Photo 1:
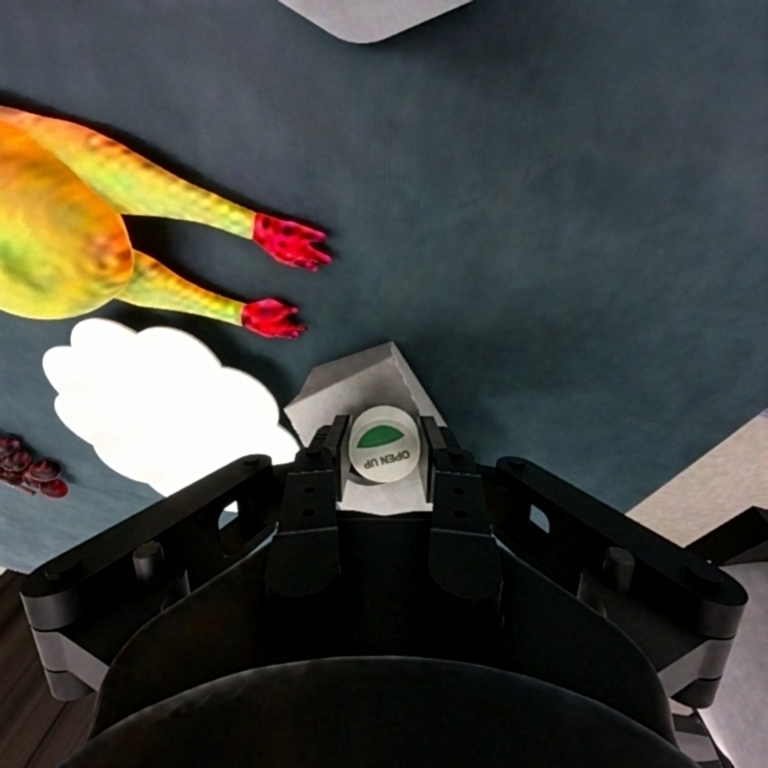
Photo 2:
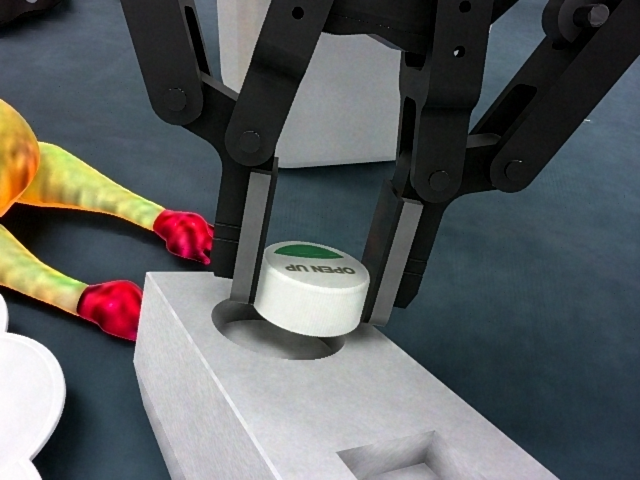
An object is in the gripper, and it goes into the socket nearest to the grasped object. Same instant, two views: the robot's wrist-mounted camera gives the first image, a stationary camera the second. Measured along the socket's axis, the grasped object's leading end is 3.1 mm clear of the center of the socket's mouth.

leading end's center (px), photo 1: [384, 437]
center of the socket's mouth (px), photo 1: [369, 450]
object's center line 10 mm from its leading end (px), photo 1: [384, 447]
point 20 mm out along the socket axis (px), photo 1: [367, 468]
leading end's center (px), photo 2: [306, 306]
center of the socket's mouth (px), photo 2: [279, 324]
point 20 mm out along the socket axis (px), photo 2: [294, 256]
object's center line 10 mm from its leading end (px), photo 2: [313, 275]
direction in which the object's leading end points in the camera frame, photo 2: [-0.22, 0.91, 0.35]
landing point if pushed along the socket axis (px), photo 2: [303, 316]
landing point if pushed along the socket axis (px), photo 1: [384, 435]

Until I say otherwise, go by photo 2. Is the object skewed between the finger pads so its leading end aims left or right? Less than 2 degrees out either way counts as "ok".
ok

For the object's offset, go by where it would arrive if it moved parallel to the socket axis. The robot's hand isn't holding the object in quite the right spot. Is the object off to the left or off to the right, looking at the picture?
It's off to the right.

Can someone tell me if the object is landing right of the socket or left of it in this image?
It's landing right of it.

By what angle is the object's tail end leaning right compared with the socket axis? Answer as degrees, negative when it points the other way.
0

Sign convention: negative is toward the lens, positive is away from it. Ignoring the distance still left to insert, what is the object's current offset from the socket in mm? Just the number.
8

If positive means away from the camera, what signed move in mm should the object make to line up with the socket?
-8 mm

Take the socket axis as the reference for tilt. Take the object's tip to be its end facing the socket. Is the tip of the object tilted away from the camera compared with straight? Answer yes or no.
yes

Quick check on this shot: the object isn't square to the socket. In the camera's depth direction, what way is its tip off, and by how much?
Away from the camera, 4°
